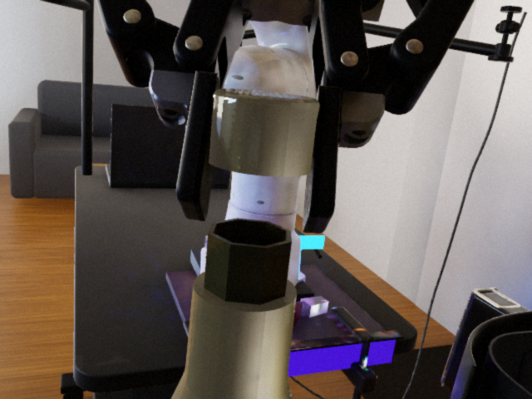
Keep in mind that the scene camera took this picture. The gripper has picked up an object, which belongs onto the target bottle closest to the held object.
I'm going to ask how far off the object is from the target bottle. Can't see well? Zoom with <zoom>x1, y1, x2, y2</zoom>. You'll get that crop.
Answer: <zoom>130, 60, 370, 300</zoom>
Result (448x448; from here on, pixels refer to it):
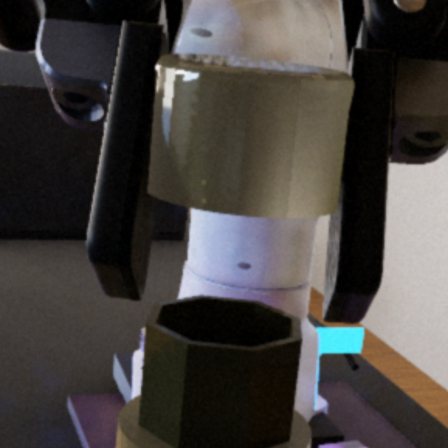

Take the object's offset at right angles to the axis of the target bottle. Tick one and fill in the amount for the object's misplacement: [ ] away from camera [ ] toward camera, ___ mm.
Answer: Away from camera, 5.0 mm

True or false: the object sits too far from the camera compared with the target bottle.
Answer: True
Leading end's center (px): (243, 194)
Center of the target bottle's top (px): (225, 320)
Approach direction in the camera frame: [-0.10, 0.96, 0.26]
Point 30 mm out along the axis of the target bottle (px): (245, 127)
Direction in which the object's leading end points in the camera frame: [-0.10, 0.96, 0.26]
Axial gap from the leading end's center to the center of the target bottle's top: 19.0 mm
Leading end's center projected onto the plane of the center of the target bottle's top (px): (231, 311)
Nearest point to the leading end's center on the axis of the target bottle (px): (237, 200)
